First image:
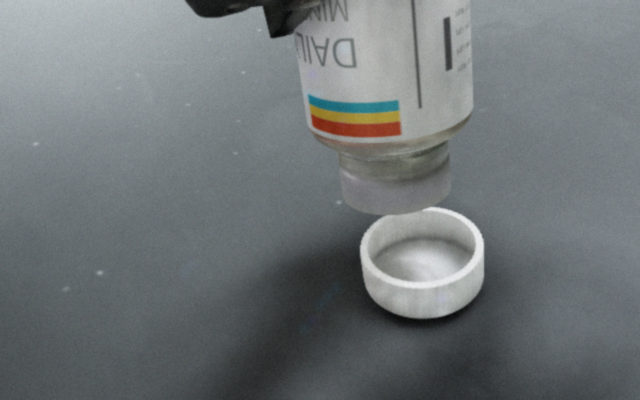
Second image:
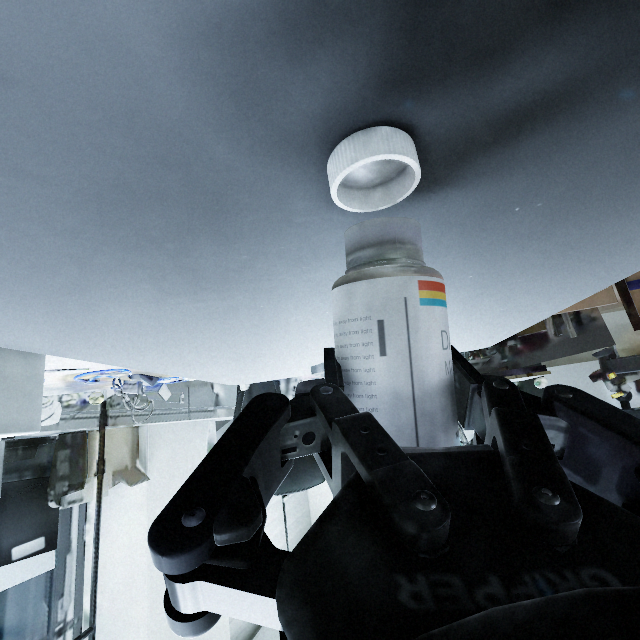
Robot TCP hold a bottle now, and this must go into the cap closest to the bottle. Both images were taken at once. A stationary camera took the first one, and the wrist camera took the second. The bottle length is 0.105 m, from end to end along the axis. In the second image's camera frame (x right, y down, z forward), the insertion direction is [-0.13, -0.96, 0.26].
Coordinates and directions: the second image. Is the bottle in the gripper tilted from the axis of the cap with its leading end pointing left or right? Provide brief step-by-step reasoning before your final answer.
Leading end at (381, 231)
50 mm back along its center line: (390, 339)
If it were straight, that would be at (402, 336)
The difference has a component of 13.0 px left
At about 2.33 px/mm, that's 13.0 / 2.33 = 5.6 mm
Its back end leans asin(5.6 / 50) = 6° that way, so its leading end points right
Answer: right
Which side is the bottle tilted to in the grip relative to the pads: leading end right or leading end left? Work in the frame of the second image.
left
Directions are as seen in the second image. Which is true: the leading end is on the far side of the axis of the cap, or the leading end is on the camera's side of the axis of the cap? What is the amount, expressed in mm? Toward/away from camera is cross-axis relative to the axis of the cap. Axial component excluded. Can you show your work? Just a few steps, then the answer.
The second image: leading end at (381, 231), cap at (375, 187)
The first image: leading end at (396, 188), cap at (420, 244)
Let g be the gap along the axis, d the offset away from the second image's camera, and s the offset to the right in the second image
s ≈ -1.1 mm
In the second image it looks 19.6 mm out along the axis: 0.83 g + 0.56 d = 19.6
In the first image it looks -6.6 mm across the axis (right is positive): -0.65 d - 0.76 s = -6.6
Solving: g = 15.9 mm, d = 11.4 mm
Answer: far side, 11.4 mm
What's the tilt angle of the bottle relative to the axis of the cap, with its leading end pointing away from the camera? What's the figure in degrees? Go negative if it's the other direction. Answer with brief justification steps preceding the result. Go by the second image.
If it were straight, the bottle would be seen about 63° from end-on
It's seen about 71° from end-on
Its back end leans 71 - 63 = 8° away from the camera, so its leading end points towards the camera
Answer: -8
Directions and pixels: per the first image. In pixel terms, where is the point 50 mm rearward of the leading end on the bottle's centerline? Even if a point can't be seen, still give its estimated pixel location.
(381, 35)
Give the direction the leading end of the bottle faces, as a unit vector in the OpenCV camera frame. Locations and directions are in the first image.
[0.13, 0.88, 0.45]
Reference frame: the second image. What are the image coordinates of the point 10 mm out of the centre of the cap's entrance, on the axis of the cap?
(379, 206)
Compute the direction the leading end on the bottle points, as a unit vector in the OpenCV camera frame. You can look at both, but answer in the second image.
[-0.06, -0.99, 0.10]
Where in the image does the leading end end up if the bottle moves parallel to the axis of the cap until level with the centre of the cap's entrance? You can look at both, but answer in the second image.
(375, 201)
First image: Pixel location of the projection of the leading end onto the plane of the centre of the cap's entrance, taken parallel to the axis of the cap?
(399, 226)
